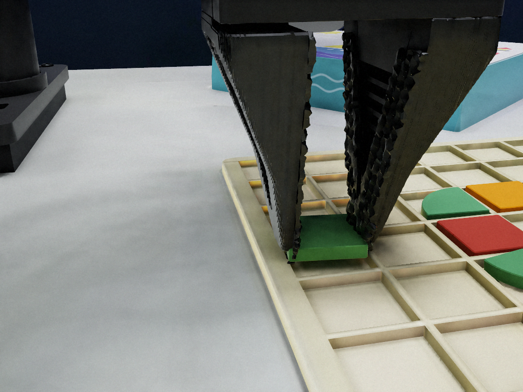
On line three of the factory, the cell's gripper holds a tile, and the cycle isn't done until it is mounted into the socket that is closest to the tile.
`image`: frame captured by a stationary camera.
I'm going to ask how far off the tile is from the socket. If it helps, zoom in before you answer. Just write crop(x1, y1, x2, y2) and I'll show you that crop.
crop(230, 140, 440, 350)
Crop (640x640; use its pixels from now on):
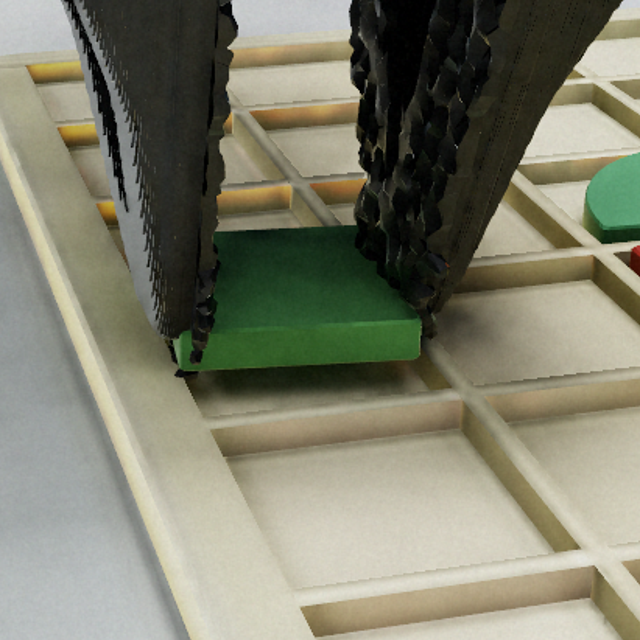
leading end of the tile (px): [279, 312]
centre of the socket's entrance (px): [290, 342]
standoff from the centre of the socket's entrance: 1.4 mm
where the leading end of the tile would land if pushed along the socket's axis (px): [279, 323]

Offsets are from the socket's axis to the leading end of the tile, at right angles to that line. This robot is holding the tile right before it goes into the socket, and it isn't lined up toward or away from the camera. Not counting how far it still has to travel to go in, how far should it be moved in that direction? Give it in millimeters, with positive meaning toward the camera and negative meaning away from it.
+4.5 mm

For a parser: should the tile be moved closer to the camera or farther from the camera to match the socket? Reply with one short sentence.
It should be moved closer to the camera.

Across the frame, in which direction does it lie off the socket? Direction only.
left

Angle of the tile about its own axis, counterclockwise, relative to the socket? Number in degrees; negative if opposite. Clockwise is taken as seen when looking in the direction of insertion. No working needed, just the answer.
-7.3

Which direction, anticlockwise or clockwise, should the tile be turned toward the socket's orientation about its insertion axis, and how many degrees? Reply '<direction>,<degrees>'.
anticlockwise,7.3

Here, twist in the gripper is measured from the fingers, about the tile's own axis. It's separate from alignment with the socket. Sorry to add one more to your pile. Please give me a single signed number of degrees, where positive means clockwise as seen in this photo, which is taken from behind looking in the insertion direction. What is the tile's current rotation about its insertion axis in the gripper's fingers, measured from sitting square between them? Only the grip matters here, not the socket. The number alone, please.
5.4

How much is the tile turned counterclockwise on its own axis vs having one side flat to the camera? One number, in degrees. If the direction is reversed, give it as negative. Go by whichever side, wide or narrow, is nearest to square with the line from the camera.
+10.7
